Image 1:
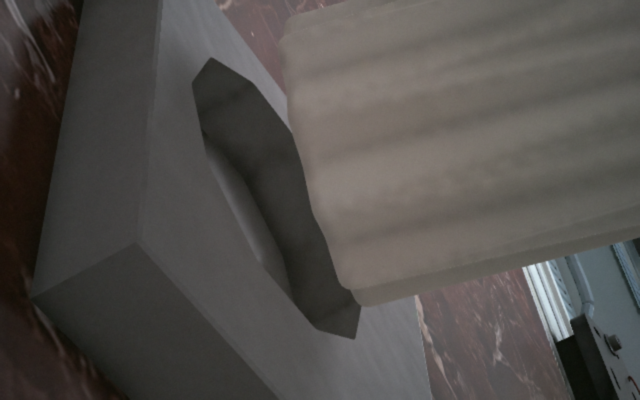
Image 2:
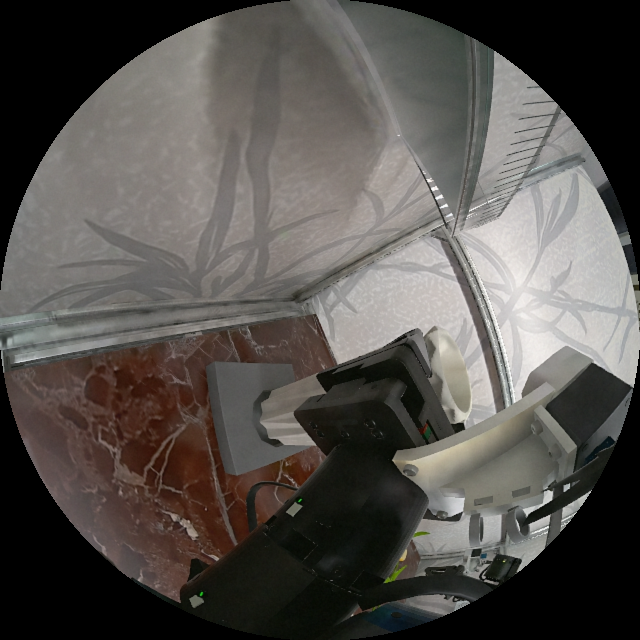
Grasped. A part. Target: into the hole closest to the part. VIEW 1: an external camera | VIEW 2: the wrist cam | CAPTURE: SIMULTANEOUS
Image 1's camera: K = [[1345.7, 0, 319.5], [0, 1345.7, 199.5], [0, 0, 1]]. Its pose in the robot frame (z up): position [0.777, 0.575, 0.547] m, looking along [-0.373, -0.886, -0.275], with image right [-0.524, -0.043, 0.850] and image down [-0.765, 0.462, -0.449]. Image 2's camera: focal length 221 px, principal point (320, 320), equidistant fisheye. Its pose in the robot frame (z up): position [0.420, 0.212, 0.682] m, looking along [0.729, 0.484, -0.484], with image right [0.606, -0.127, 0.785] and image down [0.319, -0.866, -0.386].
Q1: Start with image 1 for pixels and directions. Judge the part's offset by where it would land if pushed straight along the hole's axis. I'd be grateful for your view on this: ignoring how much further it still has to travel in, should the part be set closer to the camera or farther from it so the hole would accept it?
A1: farther

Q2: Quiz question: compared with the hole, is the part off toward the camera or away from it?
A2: Toward it

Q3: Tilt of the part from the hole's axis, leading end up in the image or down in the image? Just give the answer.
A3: Up

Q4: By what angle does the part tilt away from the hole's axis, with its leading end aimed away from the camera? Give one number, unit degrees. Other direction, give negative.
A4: -8

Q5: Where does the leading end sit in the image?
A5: (319, 164)

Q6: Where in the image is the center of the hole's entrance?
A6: (282, 197)

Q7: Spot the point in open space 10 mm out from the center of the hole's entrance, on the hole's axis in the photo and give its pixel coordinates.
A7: (312, 181)

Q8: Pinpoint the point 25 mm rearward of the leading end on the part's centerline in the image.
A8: (406, 141)

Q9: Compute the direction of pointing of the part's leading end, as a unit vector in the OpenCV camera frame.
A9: [-0.96, 0.25, 0.14]

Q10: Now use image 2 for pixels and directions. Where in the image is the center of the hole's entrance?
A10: (276, 417)

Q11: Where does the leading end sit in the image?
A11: (284, 416)

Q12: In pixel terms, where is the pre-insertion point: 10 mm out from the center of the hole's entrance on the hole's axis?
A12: (281, 416)

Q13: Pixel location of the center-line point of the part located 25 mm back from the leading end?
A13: (294, 414)

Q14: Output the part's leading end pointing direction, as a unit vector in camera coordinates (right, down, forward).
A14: [-0.61, 0.42, 0.67]

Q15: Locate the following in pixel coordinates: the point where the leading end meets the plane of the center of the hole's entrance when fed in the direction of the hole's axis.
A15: (278, 417)

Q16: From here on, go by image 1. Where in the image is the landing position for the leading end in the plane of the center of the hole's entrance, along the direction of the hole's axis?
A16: (275, 188)

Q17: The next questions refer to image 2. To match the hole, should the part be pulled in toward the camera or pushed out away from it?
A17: Pulled in

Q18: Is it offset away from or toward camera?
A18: Away
